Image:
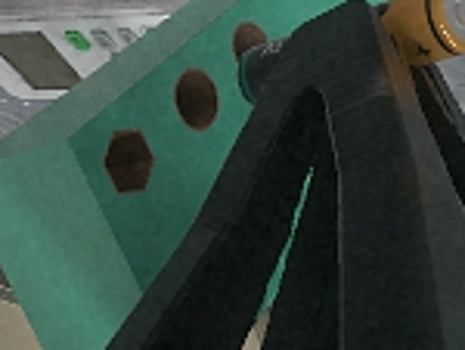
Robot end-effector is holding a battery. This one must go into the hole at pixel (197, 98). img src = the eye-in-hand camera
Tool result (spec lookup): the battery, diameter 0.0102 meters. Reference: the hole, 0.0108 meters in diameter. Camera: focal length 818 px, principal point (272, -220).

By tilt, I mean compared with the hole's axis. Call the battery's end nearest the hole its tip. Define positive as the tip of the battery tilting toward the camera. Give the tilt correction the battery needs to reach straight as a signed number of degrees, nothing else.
5

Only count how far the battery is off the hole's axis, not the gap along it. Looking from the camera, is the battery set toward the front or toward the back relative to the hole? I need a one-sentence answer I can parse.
It is set toward the front.
